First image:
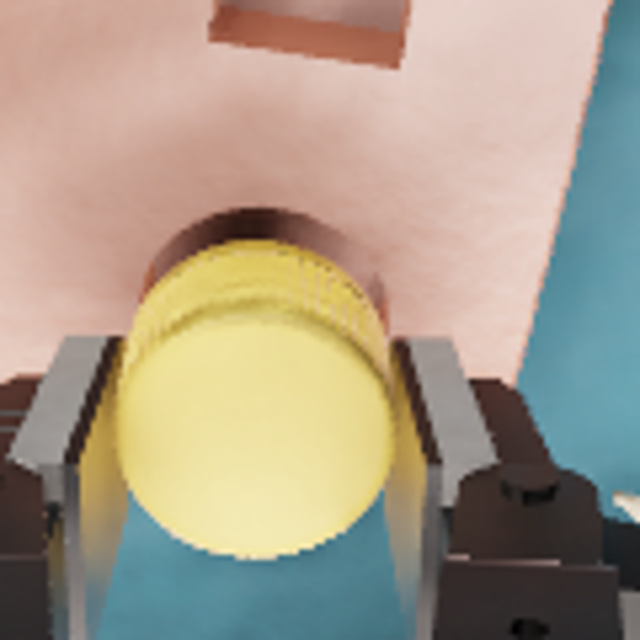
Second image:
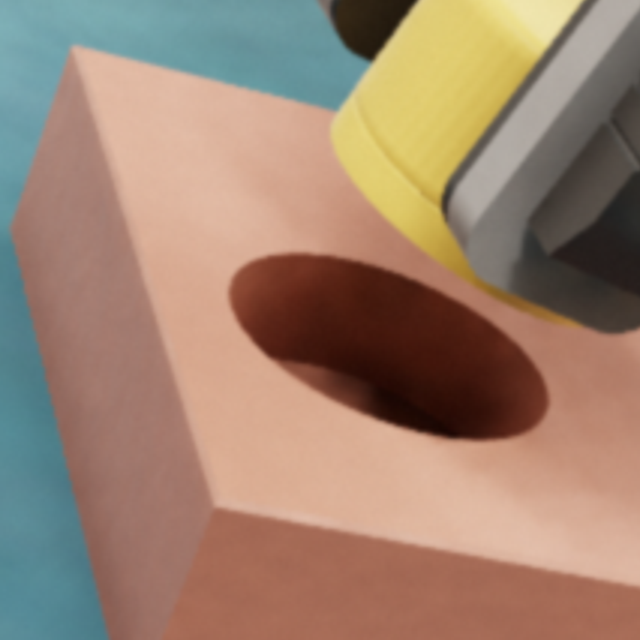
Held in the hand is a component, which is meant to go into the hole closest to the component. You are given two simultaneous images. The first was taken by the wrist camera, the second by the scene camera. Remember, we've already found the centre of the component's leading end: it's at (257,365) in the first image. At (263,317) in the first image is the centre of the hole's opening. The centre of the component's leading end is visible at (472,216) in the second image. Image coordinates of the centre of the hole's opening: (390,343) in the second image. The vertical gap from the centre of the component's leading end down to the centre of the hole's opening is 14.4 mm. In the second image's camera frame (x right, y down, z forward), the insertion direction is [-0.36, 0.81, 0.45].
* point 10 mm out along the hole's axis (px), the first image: (257,362)
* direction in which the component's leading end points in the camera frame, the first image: [0.04, -0.21, 0.98]
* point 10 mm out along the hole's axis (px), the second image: (429,251)
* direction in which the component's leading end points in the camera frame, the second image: [-0.56, 0.73, 0.39]
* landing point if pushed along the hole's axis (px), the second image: (415,349)
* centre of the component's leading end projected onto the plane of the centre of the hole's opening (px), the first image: (266,300)
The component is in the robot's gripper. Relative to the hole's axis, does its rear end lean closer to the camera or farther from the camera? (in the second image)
farther
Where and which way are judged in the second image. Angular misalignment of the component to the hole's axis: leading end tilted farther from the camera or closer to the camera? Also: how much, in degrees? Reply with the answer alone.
3 degrees closer
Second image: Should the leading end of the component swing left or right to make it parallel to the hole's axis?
right
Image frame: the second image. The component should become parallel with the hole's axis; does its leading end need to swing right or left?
right
